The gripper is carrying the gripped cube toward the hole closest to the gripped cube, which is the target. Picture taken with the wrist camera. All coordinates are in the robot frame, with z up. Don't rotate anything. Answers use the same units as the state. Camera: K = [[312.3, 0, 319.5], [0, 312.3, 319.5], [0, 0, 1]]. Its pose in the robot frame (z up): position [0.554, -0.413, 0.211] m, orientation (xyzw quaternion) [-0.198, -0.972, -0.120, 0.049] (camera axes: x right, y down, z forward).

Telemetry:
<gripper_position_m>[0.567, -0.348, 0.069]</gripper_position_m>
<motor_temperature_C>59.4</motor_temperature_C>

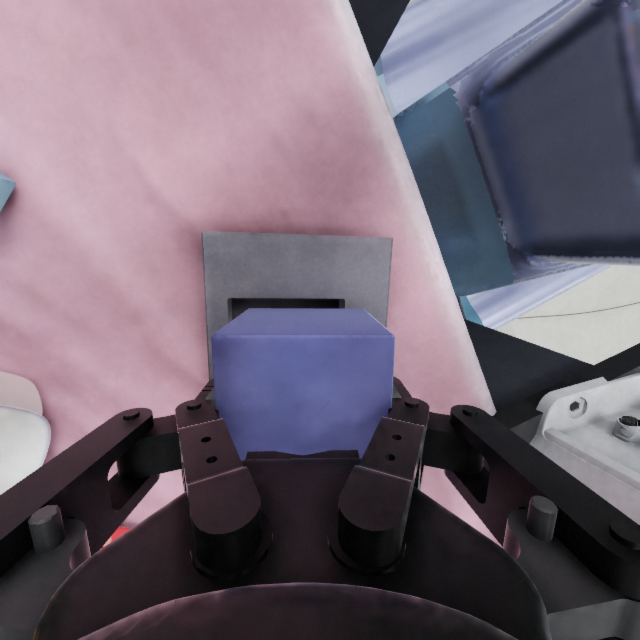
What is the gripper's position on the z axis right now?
0.069
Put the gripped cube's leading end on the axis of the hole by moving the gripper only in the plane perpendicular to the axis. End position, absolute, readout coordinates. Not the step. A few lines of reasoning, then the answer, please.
Now at [0.567, -0.348, 0.069]
Move by [0.008, -0.008, 0.000]
x: 0.567 + 0.008 = 0.575
y: -0.348 - 0.008 = -0.356
z: 0.069 + 0.000 = 0.069
Answer: [0.575, -0.356, 0.069]
